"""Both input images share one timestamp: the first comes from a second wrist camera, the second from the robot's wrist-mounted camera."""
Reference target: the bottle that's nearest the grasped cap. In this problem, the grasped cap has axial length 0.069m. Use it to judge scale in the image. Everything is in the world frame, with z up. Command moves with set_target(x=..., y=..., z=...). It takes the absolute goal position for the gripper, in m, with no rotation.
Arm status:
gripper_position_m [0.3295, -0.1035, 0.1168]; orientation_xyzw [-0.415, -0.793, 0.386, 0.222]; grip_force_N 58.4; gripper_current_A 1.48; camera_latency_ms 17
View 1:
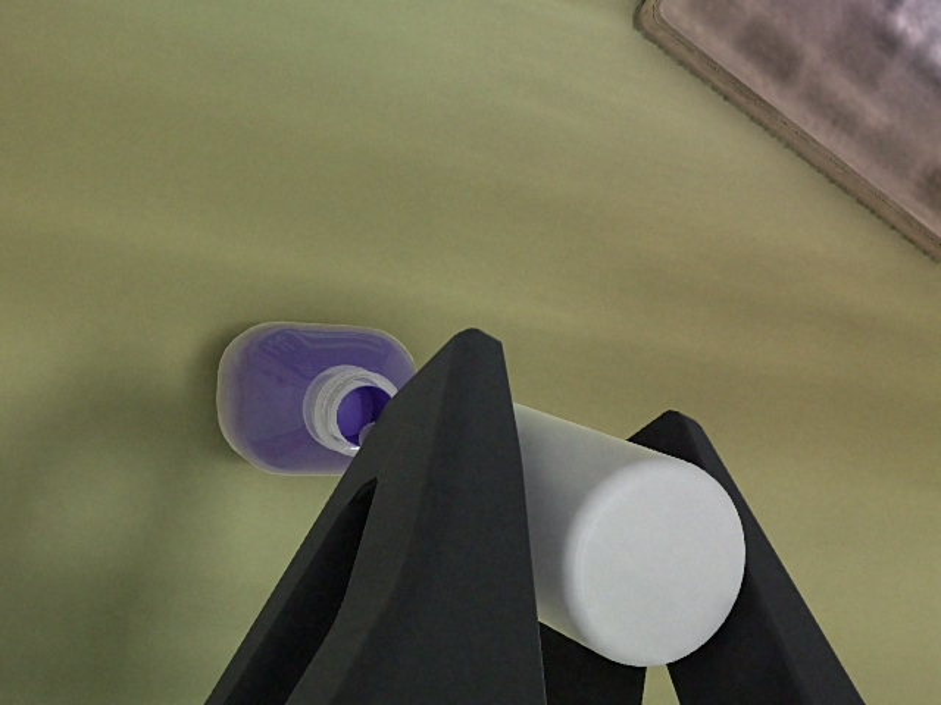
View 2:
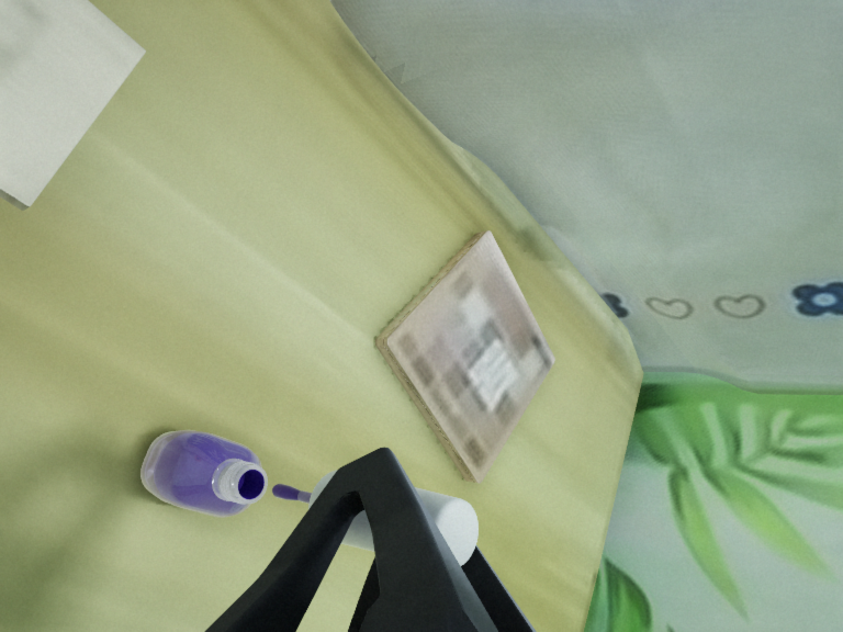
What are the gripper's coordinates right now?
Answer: [0.3295, -0.1035, 0.1168]
